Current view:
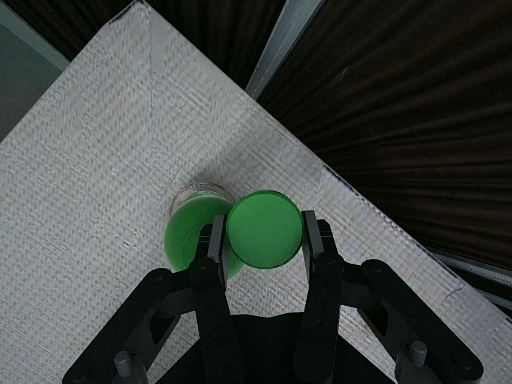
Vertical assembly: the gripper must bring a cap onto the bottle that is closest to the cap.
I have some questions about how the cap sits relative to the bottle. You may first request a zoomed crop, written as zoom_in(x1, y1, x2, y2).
zoom_in(100, 110, 370, 380)
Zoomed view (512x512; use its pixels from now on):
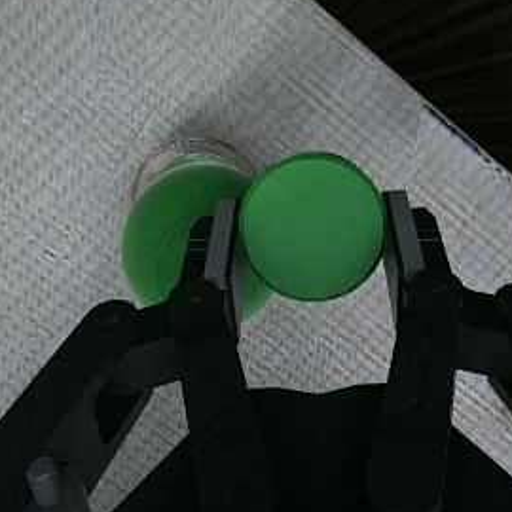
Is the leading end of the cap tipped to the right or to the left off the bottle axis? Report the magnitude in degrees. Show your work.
Leading end at (313, 219)
10 mm back along its center line: (313, 224)
If it were straight, that would be at (319, 224)
The difference has a component of 5.9 px to the left
At about 3.59 px/mm, that's 5.9 / 3.59 = 1.6 mm
Its back end leans asin(1.6 / 10) = 9° that way, so its leading end points to the right
Answer: right, 9°
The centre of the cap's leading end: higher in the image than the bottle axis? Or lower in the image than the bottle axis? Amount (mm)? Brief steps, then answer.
Leading end at (313, 219), bottle at (209, 273)
Gap along the axis ≈ 26.3 mm
Pushed straight on, it lands at (299, 209)
Its miss has a component of 61.7 px toward the top of the picture
Scale that way ≈ 3.1 px/mm
Offset = 61.7 / 3.1 = 19.9 mm
Answer: higher, 19.9 mm
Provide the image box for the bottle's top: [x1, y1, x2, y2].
[156, 221, 260, 325]
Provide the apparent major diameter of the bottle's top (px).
105 px
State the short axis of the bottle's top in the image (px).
101 px
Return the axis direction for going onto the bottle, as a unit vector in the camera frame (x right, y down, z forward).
[-0.14, -0.04, 0.99]
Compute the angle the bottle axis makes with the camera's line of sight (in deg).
11°
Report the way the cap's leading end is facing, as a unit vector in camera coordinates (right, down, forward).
[0.02, -0.05, 1.00]
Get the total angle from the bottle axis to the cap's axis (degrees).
10°
